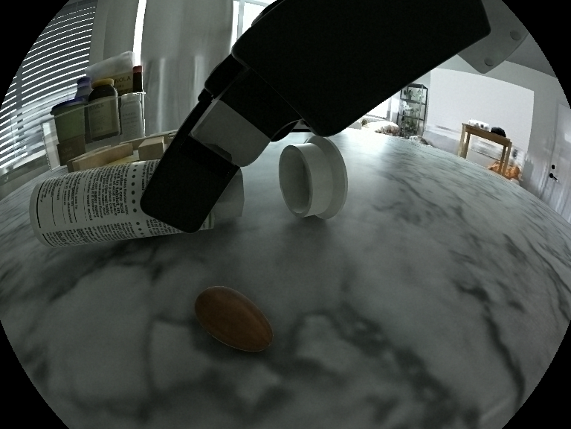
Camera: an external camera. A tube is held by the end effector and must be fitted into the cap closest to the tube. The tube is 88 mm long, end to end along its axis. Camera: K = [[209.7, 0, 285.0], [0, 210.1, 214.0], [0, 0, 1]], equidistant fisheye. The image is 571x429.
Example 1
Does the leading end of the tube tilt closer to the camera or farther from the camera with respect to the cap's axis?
farther

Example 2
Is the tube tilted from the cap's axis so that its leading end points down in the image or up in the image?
down

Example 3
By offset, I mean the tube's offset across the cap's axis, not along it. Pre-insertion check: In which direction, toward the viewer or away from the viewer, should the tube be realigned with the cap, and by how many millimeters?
Toward the viewer, 11.4 mm

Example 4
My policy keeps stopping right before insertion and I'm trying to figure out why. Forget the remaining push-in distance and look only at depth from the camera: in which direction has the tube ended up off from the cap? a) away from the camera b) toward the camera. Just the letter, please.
a

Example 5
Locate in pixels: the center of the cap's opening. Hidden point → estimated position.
(293, 181)

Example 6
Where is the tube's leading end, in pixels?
(237, 188)

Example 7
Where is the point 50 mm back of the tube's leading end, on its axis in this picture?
(117, 201)

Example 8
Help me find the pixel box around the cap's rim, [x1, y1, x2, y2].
[280, 149, 309, 213]

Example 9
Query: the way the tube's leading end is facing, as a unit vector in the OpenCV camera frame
[0.90, -0.11, 0.43]

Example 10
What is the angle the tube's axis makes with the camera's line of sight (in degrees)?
77°

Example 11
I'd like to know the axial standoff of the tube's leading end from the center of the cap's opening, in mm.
20.0 mm

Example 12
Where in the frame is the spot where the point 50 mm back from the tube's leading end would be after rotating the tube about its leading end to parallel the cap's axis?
(121, 214)

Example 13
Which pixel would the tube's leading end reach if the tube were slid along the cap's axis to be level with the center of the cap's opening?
(281, 180)
